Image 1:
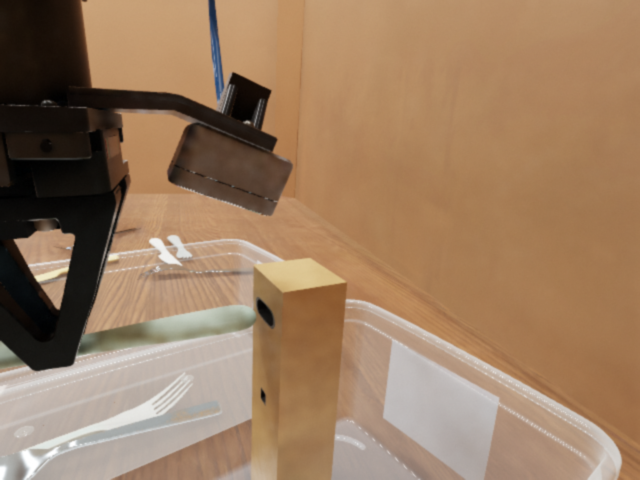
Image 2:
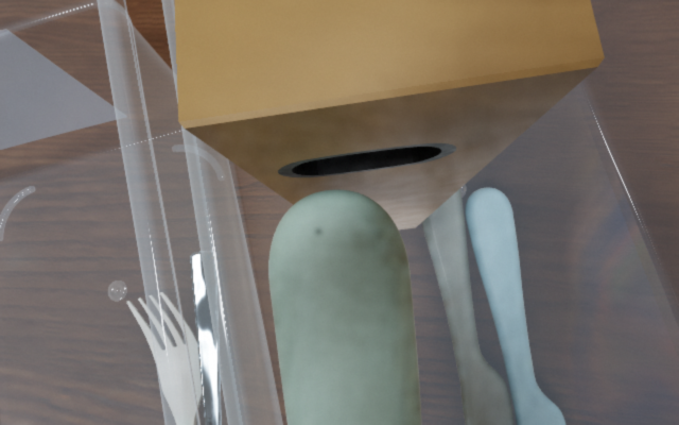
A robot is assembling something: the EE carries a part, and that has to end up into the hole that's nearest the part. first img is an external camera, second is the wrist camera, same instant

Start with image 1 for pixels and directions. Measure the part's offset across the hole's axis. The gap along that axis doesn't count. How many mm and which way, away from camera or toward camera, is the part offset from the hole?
7.5 mm away from the camera.
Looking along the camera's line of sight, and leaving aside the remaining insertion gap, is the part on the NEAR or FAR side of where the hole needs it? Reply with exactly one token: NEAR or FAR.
FAR
